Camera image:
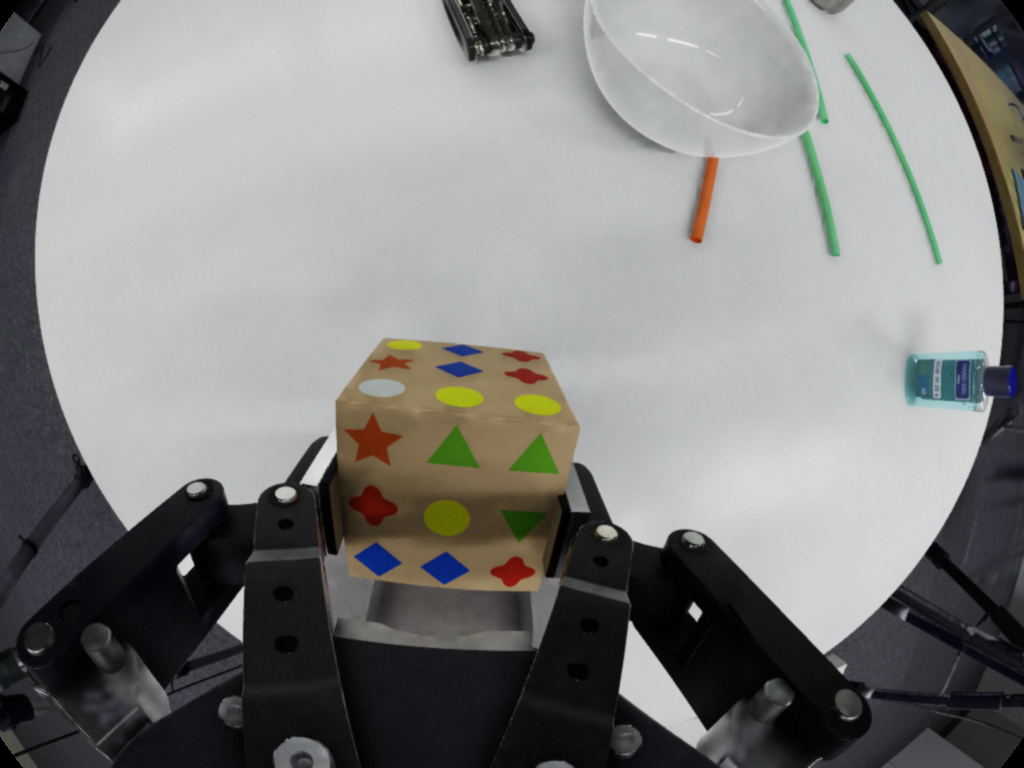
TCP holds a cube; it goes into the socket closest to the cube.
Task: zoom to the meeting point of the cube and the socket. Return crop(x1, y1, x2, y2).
crop(250, 368, 650, 768)
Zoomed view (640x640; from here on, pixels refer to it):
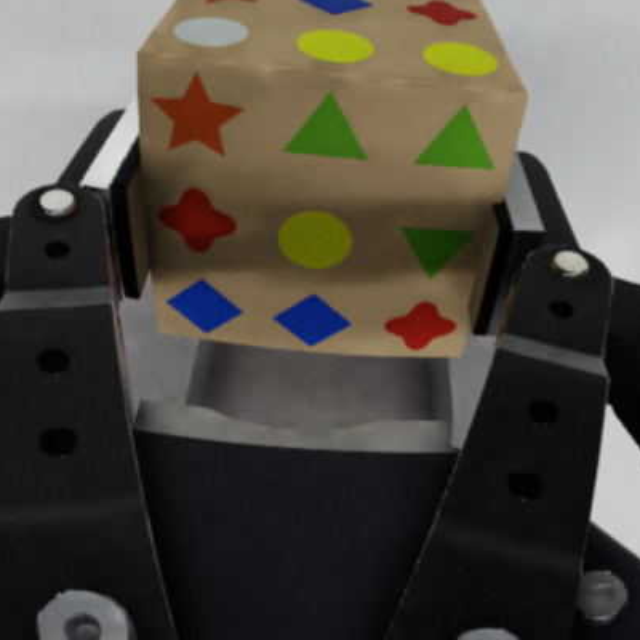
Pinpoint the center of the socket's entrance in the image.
(324, 333)
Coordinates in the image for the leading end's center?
(318, 257)
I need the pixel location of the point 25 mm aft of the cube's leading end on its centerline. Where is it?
(323, 155)
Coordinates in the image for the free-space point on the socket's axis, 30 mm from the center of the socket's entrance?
(331, 242)
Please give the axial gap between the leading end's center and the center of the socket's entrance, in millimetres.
26
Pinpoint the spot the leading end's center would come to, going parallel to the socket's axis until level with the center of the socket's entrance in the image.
(314, 334)
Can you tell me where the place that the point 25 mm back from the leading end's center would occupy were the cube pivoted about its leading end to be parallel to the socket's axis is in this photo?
(325, 162)
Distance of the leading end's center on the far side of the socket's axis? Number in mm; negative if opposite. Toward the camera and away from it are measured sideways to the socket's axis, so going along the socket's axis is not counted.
0
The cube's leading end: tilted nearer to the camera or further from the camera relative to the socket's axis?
nearer
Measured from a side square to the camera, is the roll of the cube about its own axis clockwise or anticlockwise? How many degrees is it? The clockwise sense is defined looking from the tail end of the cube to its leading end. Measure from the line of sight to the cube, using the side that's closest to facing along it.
1 degree clockwise
